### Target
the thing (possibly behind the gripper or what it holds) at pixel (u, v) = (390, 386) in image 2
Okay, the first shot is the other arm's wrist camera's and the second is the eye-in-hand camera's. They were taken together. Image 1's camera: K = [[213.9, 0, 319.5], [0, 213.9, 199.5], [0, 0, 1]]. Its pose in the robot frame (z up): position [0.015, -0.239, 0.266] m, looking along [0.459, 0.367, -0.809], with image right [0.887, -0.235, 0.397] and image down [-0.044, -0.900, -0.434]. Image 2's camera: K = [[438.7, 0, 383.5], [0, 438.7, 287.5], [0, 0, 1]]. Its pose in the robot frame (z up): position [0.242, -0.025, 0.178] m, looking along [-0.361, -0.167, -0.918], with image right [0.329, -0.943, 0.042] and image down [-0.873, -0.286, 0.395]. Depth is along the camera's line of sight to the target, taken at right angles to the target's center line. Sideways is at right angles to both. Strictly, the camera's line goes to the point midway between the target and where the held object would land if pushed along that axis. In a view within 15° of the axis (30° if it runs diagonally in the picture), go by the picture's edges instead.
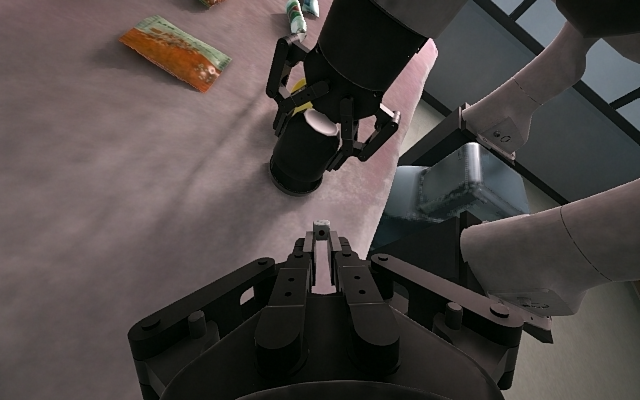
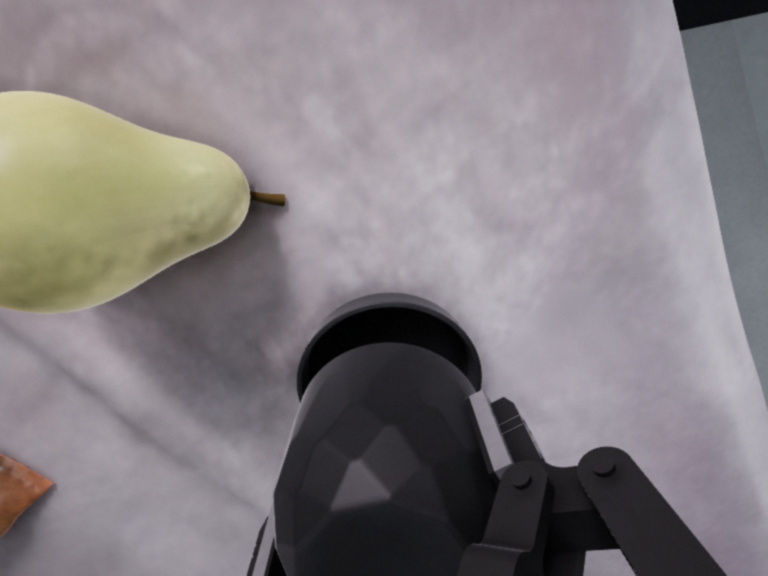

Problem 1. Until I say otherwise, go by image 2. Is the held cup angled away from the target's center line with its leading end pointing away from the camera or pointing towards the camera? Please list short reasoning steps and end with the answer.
If it were straight, the held cup would be seen about 41° from end-on
It's seen about 33° from end-on
Its back end leans 41 - 33 = 8° towards the camera, so its leading end points away from the camera
Answer: Away

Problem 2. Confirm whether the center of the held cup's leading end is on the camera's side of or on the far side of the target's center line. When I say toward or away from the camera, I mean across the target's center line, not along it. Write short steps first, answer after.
Image 2: leading end at (390, 428), target at (390, 386)
Image 1: leading end at (299, 160), target at (297, 168)
Let g be the gap along the axis, d the offset away from image 2's camera, and s the offset to the right in image 2
s ≈ -1.4 mm
In image 2 it looks 16.7 mm out along the axis: 0.59 g + 0.81 d = 16.7
In image 1 it looks 11.2 mm out along the axis: 0.63 g - 0.66 d - 0.4 s = 11.2
Solving: g = 21.8 mm, d = 4.7 mm
Answer: Far side

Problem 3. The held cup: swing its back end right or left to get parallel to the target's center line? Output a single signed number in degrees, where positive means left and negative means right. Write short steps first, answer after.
Leading end at (390, 428)
50 mm back along its center line: (387, 526)
If it were straight, that would be at (399, 543)
The difference has a component of 10.9 px left
At about 3.35 px/mm, that's 10.9 / 3.35 = 3.3 mm
Its back end leans asin(3.3 / 50) = 4° that way, so its leading end points right
Answer: -4
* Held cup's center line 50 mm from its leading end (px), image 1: (315, 133)
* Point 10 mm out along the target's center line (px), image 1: (299, 165)
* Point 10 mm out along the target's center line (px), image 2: (391, 400)
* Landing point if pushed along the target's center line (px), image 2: (387, 395)
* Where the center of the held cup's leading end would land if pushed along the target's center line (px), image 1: (294, 169)

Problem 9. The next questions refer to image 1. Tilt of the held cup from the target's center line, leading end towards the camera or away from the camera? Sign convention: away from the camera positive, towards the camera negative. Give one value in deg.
-9

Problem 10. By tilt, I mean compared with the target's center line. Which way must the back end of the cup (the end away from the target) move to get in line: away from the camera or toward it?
Toward it
